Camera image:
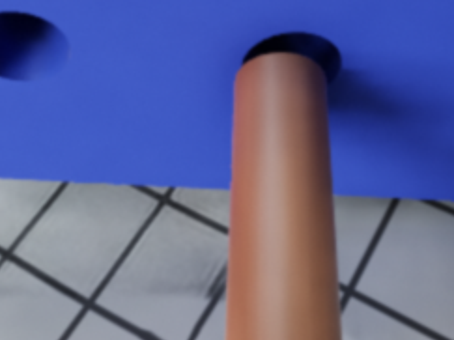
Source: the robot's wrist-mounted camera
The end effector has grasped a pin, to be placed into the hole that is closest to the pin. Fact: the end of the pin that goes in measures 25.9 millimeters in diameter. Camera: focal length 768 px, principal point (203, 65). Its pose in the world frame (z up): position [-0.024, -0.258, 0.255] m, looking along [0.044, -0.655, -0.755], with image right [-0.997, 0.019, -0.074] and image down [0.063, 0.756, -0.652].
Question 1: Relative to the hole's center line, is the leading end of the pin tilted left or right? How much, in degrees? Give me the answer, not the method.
right, 4°
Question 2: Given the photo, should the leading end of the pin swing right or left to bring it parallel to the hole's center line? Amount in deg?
left, 4°
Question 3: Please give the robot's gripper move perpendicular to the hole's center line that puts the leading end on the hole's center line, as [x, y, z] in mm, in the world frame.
[-3.4, 0.0, 2.8]
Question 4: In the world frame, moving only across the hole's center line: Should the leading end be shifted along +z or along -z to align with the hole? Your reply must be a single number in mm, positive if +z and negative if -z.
+2.8
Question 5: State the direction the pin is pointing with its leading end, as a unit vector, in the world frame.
[-0.07, -1.00, 0.00]
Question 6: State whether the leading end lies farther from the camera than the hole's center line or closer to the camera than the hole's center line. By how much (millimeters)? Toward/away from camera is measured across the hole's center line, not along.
farther, 2.5 mm
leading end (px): (280, 79)
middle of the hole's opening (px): (291, 66)
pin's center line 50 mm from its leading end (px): (282, 238)
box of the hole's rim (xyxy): [241, 32, 341, 97]
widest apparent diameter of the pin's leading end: 91 px
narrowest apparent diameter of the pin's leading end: 58 px
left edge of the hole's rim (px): (241, 72)
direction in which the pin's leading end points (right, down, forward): [0.05, -0.76, 0.65]
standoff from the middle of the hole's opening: 2.4 mm
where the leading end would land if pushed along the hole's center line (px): (279, 73)
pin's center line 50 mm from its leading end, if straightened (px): (297, 238)
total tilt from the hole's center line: 4°
